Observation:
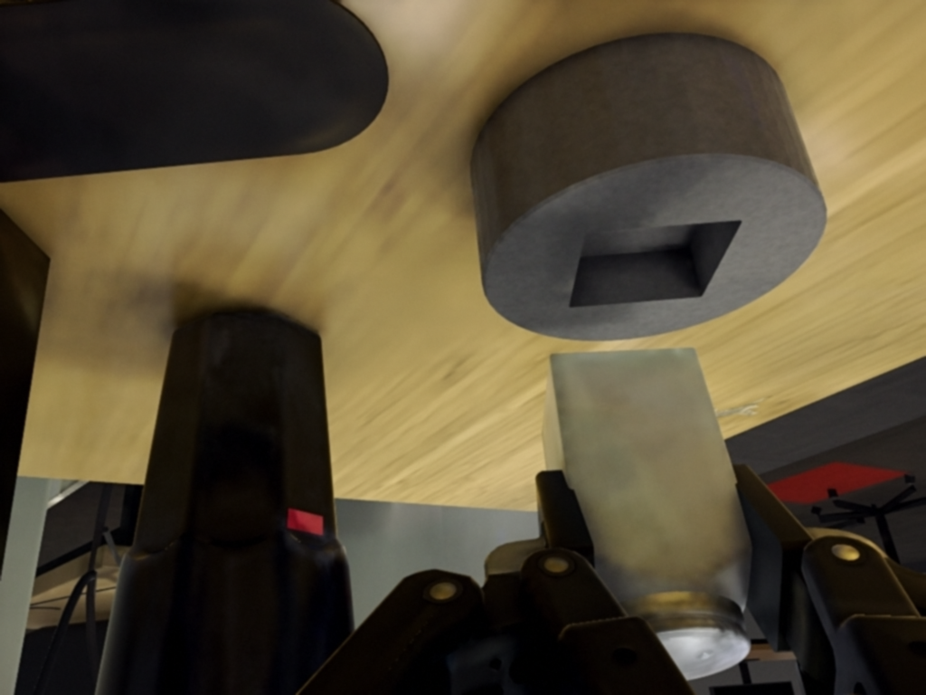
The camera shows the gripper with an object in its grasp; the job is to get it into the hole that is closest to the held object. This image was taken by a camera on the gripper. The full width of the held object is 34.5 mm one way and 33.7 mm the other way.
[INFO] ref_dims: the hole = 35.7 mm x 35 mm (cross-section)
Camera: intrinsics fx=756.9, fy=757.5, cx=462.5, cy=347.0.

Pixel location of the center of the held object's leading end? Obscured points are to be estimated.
(613, 392)
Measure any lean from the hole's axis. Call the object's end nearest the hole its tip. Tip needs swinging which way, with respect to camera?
Toward the camera.
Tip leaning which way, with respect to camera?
Away from the camera.
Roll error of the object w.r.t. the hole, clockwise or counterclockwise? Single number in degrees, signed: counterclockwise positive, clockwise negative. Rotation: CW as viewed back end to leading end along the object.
-1
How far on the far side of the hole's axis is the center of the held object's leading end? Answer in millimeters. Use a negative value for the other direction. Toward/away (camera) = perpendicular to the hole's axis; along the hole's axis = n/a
14.3
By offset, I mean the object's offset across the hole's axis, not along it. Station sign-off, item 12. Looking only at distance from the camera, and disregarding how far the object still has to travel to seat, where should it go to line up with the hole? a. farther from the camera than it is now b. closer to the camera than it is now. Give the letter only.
b
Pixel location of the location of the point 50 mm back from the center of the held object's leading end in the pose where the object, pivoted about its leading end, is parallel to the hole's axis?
(651, 599)
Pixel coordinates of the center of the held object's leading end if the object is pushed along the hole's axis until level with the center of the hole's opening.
(597, 305)
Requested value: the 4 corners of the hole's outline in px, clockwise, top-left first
(585, 232), (743, 219), (701, 296), (568, 307)
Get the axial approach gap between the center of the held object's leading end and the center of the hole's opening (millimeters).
25.0 mm
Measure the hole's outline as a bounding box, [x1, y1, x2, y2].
[568, 219, 743, 307]
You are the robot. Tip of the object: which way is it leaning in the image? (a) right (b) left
b
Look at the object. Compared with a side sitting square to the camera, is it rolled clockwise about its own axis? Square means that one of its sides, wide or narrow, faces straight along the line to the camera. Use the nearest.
yes
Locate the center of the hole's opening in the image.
(648, 267)
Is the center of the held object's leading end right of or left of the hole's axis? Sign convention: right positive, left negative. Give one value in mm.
-14.4
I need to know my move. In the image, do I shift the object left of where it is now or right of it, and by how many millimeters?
Right of it, 14.4 mm
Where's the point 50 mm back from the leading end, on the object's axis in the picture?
(653, 583)
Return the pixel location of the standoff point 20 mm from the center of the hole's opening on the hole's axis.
(664, 340)
